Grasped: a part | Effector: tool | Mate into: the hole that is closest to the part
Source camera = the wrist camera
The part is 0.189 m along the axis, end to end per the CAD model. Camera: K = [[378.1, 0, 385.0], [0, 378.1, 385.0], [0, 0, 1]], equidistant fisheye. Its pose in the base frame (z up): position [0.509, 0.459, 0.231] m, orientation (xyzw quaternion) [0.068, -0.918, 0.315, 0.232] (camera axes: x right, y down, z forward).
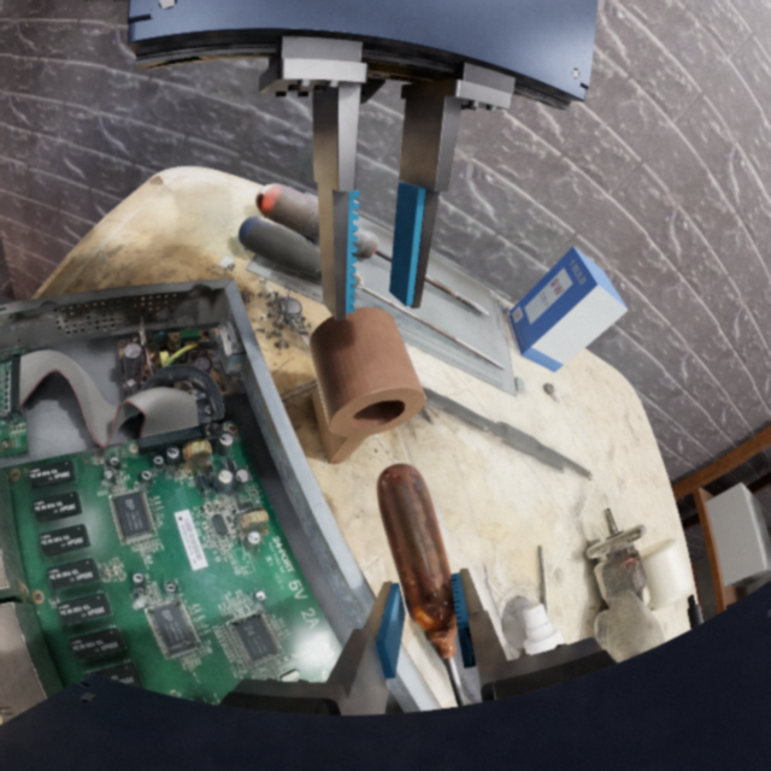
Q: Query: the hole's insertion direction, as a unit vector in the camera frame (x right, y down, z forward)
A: [-0.29, -0.84, 0.46]
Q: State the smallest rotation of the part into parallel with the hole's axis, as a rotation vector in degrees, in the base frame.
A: [-8, -3, 9]
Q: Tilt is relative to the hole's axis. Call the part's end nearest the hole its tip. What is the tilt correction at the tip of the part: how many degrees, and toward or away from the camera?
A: 12.2° toward the camera
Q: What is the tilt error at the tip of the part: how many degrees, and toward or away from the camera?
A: 12.2° away from the camera
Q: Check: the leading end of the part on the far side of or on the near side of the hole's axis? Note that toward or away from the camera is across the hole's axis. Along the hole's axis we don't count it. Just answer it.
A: far side
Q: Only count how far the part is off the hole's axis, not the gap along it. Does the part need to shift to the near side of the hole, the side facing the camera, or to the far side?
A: near
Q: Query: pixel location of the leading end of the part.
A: (394, 468)
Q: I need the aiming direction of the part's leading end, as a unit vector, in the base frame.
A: [0.15, -0.98, -0.14]
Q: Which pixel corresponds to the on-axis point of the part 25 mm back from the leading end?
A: (407, 515)
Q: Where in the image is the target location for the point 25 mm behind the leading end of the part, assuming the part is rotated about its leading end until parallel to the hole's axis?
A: (411, 516)
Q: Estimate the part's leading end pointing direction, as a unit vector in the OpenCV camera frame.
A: [-0.22, -0.74, 0.64]
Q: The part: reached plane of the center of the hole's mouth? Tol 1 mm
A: no
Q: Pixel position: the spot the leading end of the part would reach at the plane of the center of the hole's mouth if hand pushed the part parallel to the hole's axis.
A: (378, 419)
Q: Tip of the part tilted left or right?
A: Right
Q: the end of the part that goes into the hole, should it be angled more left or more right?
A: left
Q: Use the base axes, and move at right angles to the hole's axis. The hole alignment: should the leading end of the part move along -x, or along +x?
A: +x
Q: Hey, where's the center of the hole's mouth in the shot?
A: (378, 415)
